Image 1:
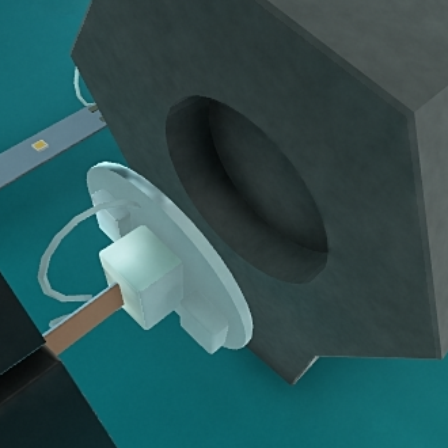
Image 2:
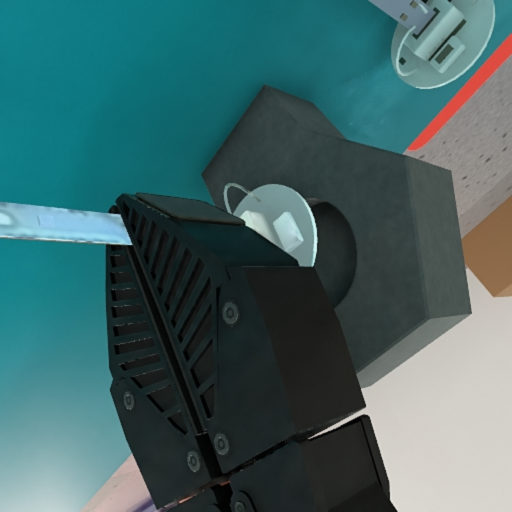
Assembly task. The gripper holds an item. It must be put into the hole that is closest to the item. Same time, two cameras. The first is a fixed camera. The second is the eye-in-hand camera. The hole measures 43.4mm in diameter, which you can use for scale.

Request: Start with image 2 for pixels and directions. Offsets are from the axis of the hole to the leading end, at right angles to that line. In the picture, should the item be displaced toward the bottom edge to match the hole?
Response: Yes

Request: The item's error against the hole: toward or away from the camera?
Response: Away

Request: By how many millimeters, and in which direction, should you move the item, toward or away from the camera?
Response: 2.6 mm toward the camera

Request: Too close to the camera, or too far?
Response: Too far.

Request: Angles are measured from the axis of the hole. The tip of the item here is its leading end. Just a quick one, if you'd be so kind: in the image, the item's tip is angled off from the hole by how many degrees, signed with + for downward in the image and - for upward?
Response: +2.9°
